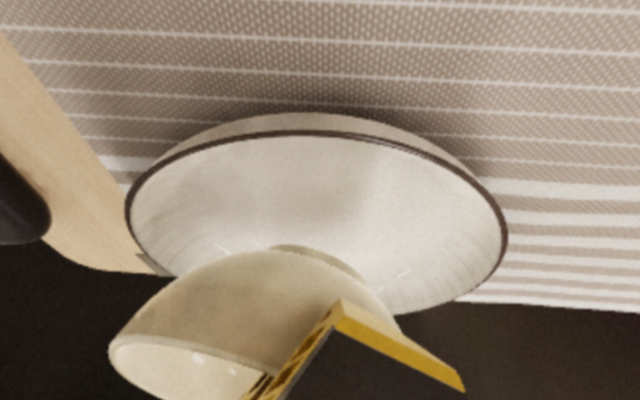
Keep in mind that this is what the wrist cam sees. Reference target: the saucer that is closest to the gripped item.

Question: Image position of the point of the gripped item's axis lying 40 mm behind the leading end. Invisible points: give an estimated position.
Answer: (283, 357)
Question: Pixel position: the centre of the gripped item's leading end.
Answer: (312, 280)
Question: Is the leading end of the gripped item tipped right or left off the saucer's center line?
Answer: Right
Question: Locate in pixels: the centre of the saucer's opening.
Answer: (313, 259)
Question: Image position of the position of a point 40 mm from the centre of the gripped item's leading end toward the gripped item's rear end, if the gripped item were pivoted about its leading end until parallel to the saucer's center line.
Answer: (304, 365)
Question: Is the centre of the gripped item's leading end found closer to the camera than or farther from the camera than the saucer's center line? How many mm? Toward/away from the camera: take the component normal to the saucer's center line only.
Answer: Closer, 8.6 mm
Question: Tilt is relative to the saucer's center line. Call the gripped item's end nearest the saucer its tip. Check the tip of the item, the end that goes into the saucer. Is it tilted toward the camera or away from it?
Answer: Away from it
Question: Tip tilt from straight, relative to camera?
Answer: 7° away from the camera.
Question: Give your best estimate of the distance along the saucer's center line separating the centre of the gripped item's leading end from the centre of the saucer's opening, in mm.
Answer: 15.7 mm
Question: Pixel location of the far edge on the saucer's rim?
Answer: (308, 314)
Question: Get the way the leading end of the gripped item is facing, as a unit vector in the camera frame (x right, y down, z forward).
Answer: [0.30, -0.79, 0.53]
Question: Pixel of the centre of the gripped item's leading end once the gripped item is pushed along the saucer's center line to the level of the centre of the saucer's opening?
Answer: (315, 251)
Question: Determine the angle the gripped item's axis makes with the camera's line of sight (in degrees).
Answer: 60 deg
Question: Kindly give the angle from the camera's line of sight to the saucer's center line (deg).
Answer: 63 deg
